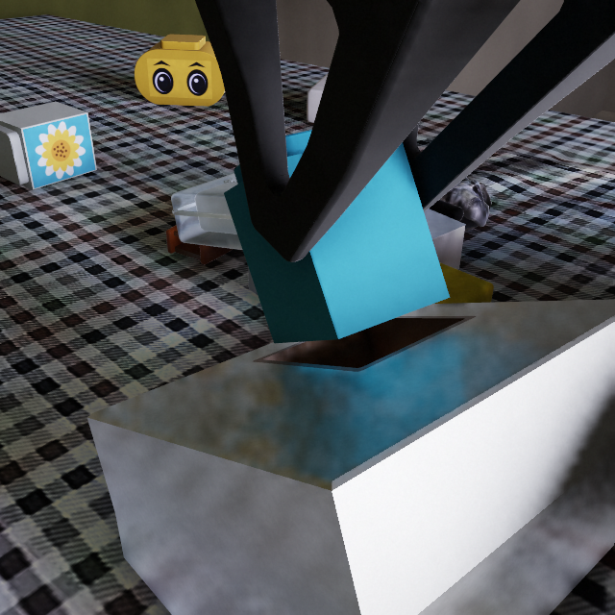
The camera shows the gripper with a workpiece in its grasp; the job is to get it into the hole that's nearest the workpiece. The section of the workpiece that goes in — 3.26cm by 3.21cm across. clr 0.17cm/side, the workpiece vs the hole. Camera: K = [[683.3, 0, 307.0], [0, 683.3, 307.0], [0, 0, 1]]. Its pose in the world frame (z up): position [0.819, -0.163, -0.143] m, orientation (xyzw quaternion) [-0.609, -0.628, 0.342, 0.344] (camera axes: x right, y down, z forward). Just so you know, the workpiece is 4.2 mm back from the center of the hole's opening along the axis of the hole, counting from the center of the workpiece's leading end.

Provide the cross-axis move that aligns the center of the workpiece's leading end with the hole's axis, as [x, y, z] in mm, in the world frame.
[0.2, -0.2, 0.1]
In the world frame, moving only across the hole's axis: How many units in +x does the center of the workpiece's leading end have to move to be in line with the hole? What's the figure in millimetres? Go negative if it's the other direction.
0.2
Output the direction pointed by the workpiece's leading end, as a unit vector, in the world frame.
[0.43, 0.31, -0.84]
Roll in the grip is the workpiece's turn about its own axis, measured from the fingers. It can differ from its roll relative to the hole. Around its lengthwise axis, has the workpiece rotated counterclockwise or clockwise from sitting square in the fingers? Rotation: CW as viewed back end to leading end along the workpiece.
Clockwise
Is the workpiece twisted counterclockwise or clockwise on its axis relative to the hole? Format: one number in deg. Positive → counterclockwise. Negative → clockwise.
-8
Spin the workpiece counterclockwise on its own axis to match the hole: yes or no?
Yes
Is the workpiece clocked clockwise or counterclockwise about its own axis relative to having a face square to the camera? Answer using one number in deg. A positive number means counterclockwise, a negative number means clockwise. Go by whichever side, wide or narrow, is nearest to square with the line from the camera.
32
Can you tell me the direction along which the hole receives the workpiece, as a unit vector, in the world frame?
[0.37, 0.25, -0.90]
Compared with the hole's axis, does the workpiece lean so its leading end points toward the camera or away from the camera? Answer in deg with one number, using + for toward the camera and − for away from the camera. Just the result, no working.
5
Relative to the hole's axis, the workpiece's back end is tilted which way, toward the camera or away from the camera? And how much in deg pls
5° away
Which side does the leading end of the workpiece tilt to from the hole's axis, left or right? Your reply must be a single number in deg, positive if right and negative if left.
4
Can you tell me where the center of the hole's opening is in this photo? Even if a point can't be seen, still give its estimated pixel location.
(362, 339)
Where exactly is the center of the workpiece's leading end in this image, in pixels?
(359, 322)
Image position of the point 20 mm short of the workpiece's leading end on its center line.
(334, 240)
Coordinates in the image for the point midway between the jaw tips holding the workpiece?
(336, 224)
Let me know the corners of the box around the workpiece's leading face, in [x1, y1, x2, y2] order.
[271, 296, 452, 345]
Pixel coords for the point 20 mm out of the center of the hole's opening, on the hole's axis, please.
(343, 257)
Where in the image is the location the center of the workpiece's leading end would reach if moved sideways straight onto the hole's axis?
(358, 322)
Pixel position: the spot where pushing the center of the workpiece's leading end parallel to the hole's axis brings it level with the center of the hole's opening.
(362, 338)
